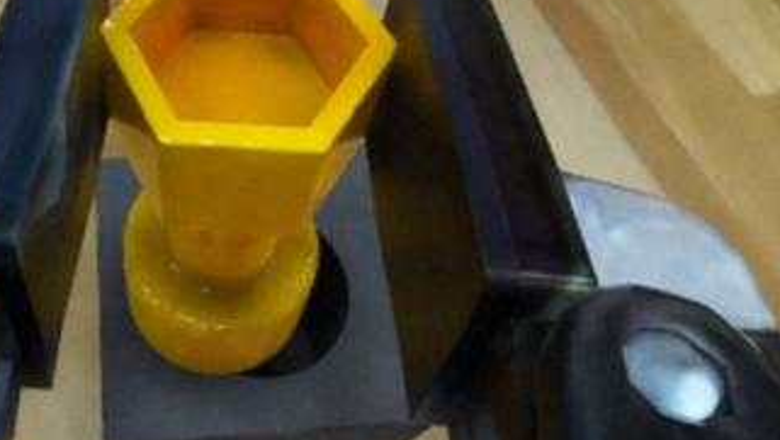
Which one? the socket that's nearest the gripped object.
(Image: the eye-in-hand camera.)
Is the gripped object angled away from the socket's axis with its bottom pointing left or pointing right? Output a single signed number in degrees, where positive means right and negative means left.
0

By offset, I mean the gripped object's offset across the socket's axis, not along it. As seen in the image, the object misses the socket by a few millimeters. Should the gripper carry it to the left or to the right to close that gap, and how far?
To the right, 7.2 mm

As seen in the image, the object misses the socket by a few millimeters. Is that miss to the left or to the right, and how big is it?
To the left, 7.2 mm

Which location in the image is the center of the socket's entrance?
(258, 286)

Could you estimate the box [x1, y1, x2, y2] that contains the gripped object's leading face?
[128, 209, 301, 376]

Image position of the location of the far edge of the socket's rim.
(274, 207)

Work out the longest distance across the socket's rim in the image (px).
183 px

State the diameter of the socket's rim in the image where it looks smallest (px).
168 px

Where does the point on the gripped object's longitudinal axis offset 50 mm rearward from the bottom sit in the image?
(235, 128)

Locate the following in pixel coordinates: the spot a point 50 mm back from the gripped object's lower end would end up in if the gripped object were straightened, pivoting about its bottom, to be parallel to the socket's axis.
(237, 130)

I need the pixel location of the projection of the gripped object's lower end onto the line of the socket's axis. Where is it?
(259, 285)
